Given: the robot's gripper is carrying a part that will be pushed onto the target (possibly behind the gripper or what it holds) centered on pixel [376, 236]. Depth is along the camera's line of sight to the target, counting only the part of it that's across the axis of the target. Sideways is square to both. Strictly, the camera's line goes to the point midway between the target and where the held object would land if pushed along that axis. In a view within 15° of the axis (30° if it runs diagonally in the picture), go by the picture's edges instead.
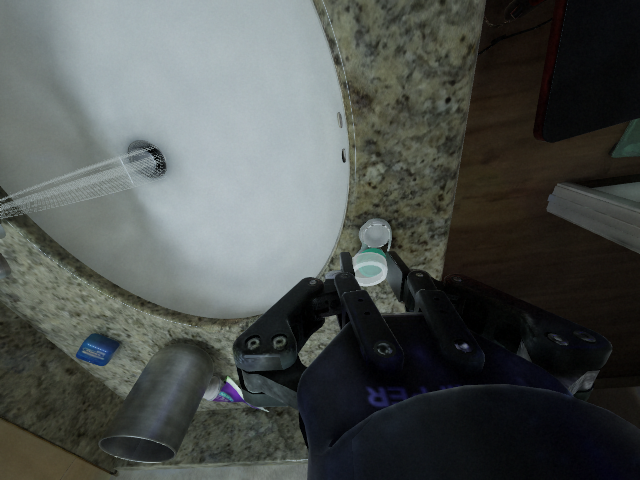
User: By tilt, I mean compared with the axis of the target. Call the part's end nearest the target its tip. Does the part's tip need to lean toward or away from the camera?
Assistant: It needs to lean away from the camera.
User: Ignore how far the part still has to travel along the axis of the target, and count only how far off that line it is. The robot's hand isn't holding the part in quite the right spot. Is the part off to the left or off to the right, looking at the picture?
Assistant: It's off to the left.
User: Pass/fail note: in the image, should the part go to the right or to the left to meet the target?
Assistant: To the right
